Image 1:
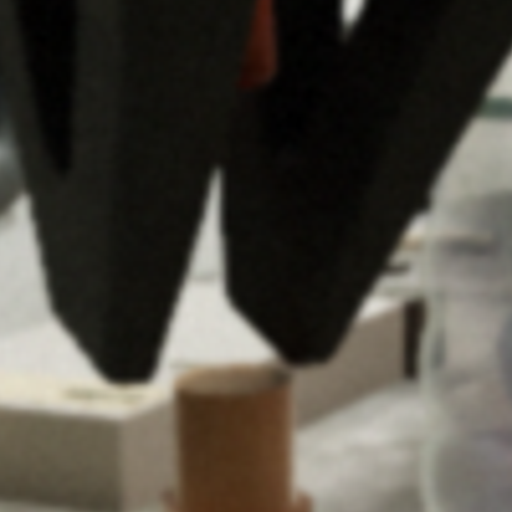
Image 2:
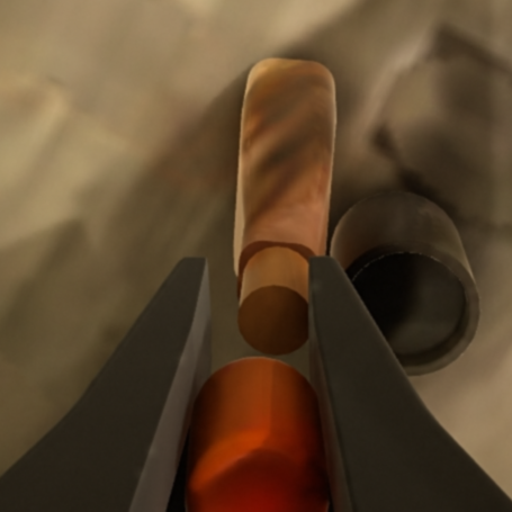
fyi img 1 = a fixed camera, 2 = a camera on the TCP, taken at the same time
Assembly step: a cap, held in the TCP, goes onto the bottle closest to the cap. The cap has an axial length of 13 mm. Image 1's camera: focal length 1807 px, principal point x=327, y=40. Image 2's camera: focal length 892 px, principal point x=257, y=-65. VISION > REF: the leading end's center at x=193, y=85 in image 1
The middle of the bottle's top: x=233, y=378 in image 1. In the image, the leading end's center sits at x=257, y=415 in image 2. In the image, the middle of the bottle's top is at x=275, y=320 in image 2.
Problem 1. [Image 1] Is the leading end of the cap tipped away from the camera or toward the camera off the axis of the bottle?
Toward

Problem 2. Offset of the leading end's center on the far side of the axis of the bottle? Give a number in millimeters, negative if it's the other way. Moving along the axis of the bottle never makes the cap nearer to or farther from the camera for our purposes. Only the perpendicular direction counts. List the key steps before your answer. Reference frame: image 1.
Image 1: leading end at x=193, y=85, bottle at x=233, y=378
Image 2: leading end at x=257, y=415, bottle at x=275, y=320
Let g be the gap along the axis, d the offset away from image 1's camera, and s the offset to the right in image 1
s ≈ -2.4 mm
In image 1 it looks 22.5 mm out along the axis: 0.97 g + 0.25 d = 22.5
In image 2 it looks 8.5 mm out along the axis: 0.53 g - 0.8 d + 0.28 s = 8.5
Solving: g = 22.3 mm, d = 3.3 mm
=> +3.3

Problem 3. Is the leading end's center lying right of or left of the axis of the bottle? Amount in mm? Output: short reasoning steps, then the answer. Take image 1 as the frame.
Leading end at x=193, y=85, bottle at x=233, y=378
Gap along the axis ≈ 22.3 mm
Pushed straight on, it lands at x=201, y=368
Its miss has a component of 31.4 px left
Scale that way ≈ 12.94 px/mm
Offset = 31.4 / 12.94 = 2.4 mm
=> 2.4 mm left
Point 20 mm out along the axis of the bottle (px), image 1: x=226, y=119
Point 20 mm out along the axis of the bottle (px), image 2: x=267, y=437
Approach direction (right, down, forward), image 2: [0.06, -0.15, 0.99]
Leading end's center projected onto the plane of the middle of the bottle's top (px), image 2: x=267, y=289
